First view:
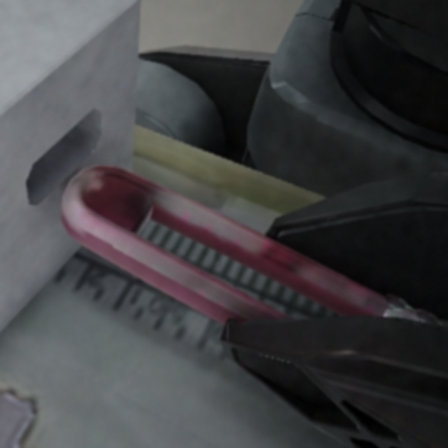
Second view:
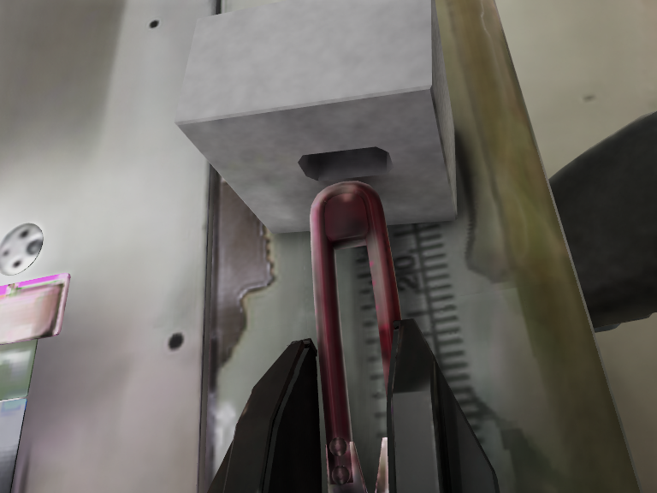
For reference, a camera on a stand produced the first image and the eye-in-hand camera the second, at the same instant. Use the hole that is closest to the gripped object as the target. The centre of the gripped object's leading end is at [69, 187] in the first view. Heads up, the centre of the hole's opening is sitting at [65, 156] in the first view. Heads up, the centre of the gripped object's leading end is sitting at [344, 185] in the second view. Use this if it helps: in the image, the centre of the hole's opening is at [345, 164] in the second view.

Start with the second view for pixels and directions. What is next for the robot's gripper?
Tilt the gripped object's back end 9° to the left and 3° nearer to the camera, pivoting on its leading end. Twist it 5° anticlockwise, as seen from its back end. Move the gripped object 6.3 mm nearer to the camera. Then slide it straight in.
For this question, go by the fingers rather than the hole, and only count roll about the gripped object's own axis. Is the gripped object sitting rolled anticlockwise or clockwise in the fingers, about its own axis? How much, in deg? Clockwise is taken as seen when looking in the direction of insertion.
Clockwise, 6°
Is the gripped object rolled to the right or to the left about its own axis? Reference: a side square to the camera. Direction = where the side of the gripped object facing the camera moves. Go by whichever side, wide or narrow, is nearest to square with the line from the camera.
Left
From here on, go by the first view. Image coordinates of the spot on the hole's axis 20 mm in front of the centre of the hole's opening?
[149, 204]
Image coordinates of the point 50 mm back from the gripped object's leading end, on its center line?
[303, 309]
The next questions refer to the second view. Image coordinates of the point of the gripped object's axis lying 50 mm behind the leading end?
[364, 380]
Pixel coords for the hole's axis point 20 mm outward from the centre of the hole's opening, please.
[340, 236]
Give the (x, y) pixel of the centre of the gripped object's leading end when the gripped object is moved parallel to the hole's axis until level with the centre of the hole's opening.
[344, 178]
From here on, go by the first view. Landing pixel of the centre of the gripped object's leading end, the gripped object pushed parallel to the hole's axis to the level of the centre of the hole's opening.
[61, 182]
